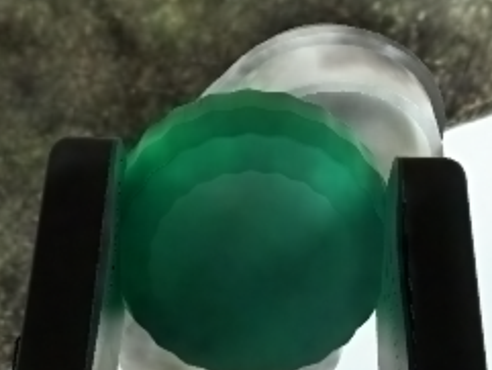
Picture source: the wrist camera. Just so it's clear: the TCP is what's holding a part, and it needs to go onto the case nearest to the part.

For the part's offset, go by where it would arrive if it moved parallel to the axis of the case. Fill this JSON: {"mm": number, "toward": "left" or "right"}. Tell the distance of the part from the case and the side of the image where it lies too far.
{"mm": 10.1, "toward": "left"}
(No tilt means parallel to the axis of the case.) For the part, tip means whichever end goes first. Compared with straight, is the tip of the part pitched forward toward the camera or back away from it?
The tip is pitched back away from the camera.
